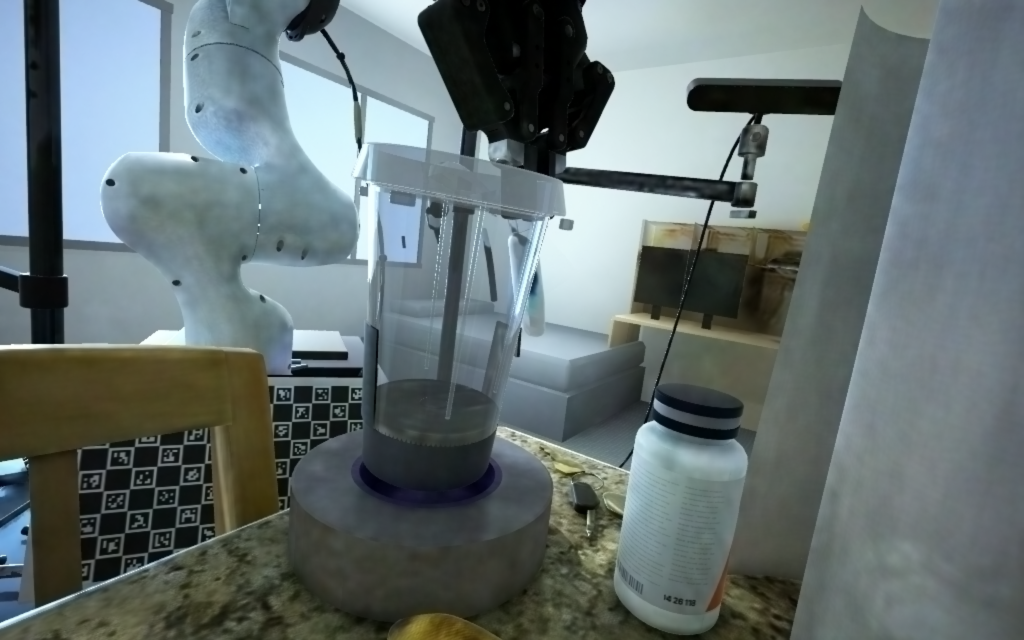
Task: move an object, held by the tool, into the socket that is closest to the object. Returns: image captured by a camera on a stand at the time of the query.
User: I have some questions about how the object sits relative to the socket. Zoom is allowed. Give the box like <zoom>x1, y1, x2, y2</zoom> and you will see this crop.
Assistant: <zoom>190, 40, 780, 630</zoom>
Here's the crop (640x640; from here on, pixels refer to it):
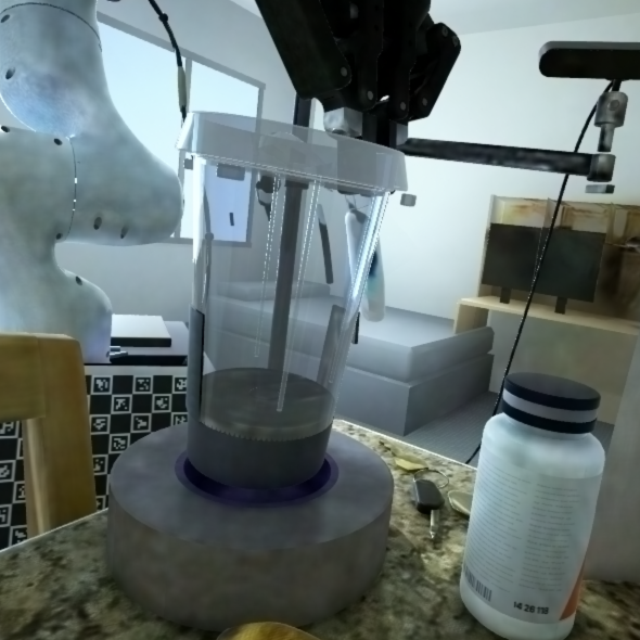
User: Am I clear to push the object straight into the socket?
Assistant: Not yet. Swing the object's top 2 deg left and 5 deg away from the camera, pivoting on its bottom. Move the object 1.9 mm right and 2.4 mm toward the camera. Then push it straight in.
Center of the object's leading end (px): (256,451)
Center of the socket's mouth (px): (259,464)
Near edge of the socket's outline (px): (255,503)
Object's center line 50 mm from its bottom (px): (269,361)
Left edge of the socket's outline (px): (184,461)
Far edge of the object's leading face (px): (260,420)
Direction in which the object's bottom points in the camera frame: [-0.16, 0.96, 0.22]
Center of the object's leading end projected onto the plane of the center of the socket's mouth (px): (255,462)
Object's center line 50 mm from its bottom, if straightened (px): (265,358)
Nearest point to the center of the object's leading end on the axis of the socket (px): (260,453)
